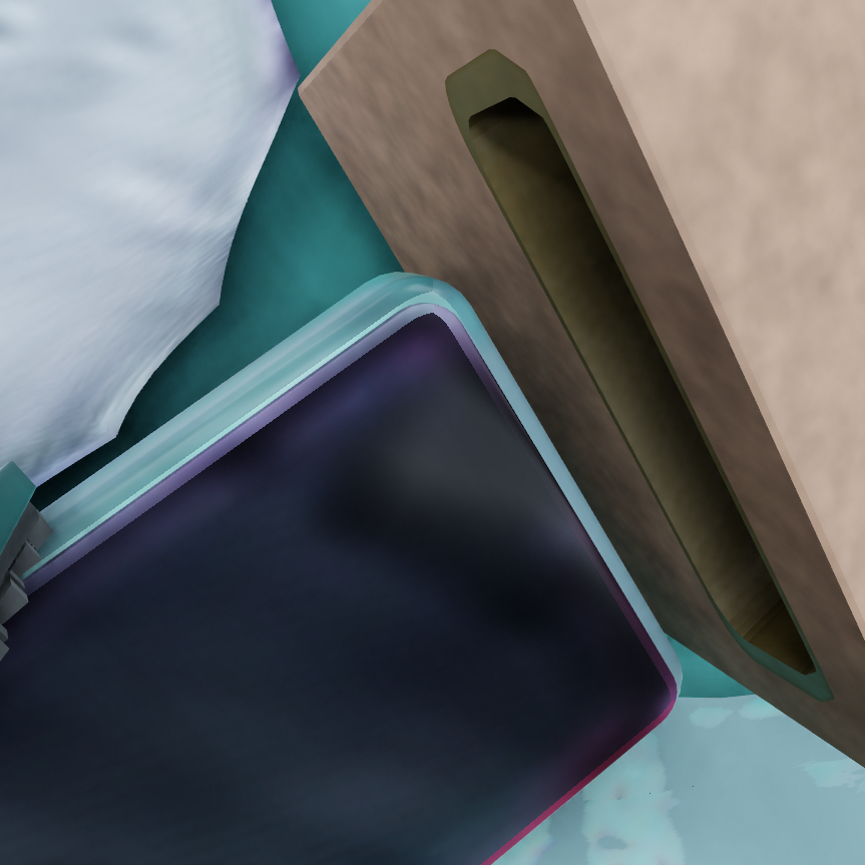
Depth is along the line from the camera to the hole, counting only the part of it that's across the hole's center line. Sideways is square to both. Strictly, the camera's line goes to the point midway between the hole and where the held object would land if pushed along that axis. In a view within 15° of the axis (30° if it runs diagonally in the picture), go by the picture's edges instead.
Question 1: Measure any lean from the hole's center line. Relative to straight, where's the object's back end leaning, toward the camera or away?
It's leaning away from the camera.
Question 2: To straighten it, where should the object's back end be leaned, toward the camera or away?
It should be leaned toward the camera.
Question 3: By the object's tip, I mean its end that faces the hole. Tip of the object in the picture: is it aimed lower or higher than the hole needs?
lower
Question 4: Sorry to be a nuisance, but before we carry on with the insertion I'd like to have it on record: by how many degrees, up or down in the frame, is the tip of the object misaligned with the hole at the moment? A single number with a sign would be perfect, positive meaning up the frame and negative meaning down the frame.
-3°
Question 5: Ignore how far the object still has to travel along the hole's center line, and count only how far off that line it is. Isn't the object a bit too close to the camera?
No
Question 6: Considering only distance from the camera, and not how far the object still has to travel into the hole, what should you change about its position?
Move it closer to the camera
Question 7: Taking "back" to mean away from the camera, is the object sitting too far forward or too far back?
too far back
